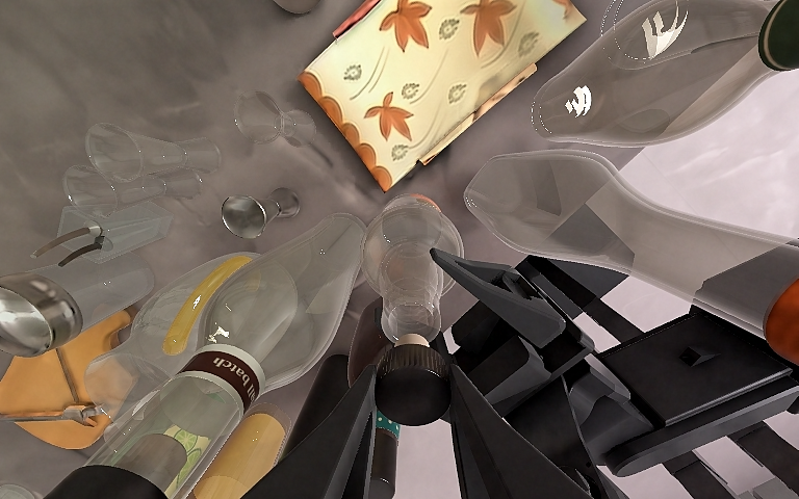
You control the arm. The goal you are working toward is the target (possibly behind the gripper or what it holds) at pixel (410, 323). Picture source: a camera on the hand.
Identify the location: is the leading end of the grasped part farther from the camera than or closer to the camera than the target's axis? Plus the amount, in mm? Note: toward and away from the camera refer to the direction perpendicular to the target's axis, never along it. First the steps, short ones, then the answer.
Leading end at x=411, y=346, target at x=410, y=323
Gap along the axis ≈ 14.7 mm
Pushed straight in, it lands at x=411, y=327
Its miss has a component of 3.6 px farther from the camera
Scale that way ≈ 1.72 px/mm
Offset = 3.6 / 1.72 = 2.1 mm
So: farther, 2.1 mm
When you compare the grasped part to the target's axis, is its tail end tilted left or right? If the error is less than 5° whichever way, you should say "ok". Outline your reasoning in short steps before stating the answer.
Leading end at x=411, y=346
20 mm back along its center line: x=412, y=382
If it were straight, that would be at x=411, y=381
The difference has a component of 0.4 px right
At about 2.66 px/mm, that's 0.4 / 2.66 = 0.2 mm
Its tail end leans asin(0.2 / 20) = 1° that way, so its leading end points left
So: ok
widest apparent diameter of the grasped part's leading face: 34 px
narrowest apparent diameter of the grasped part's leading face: 28 px
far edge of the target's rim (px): x=410, y=342
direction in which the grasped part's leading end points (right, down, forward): [0.03, -0.33, 0.94]
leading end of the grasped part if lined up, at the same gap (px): x=410, y=342
